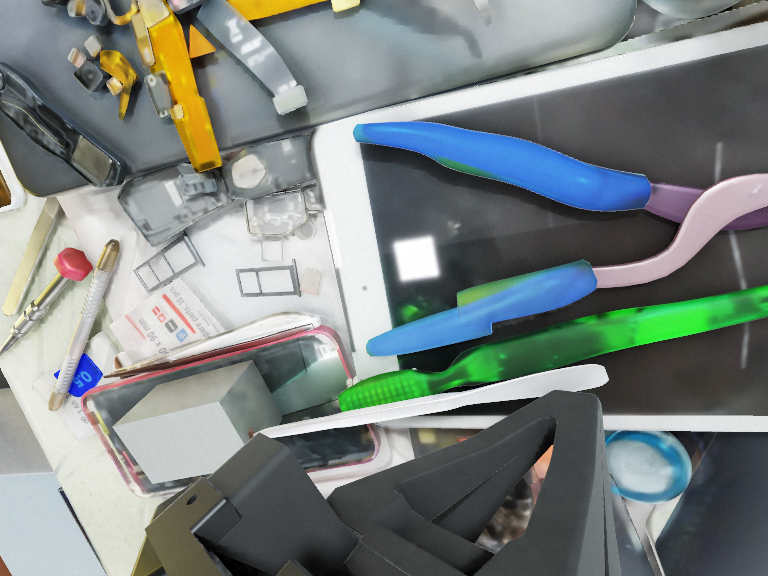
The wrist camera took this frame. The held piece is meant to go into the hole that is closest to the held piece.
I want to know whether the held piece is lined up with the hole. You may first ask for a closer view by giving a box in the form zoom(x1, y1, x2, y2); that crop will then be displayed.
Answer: zoom(210, 380, 310, 480)
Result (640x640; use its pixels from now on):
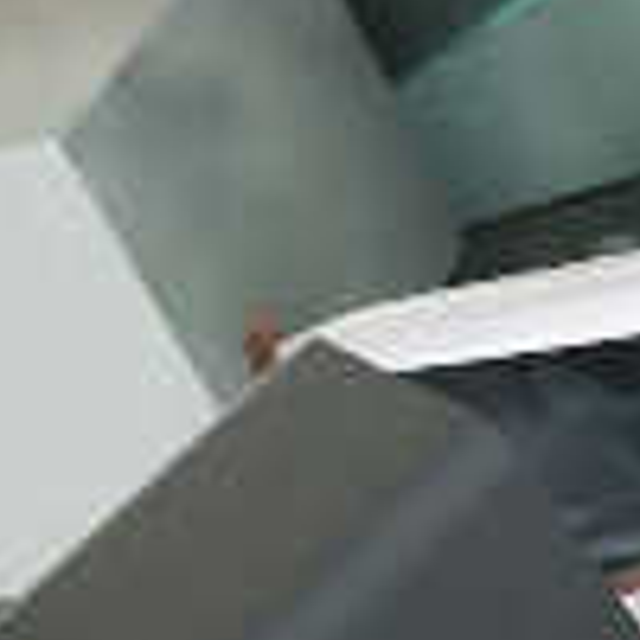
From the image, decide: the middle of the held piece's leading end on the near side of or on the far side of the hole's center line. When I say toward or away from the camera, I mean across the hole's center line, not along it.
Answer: near side
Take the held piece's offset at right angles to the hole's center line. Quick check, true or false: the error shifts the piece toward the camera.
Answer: True
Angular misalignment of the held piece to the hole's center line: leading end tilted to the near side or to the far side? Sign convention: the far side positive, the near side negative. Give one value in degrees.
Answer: 11
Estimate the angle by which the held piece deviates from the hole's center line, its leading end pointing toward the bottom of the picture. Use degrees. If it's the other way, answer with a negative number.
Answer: -1
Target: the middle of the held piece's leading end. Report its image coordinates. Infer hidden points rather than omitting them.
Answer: (277, 357)
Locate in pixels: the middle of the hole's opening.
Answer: (276, 363)
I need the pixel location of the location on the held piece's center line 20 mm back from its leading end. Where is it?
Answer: (483, 320)
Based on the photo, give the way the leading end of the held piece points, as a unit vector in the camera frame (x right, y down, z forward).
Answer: [-0.84, 0.28, 0.46]
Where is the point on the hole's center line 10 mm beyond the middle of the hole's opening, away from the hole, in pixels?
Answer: (392, 339)
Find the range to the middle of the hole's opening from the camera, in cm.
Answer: 22.2 cm
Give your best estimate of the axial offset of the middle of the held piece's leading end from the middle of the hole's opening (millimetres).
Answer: 2
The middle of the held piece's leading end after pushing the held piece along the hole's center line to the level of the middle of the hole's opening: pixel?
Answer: (252, 362)
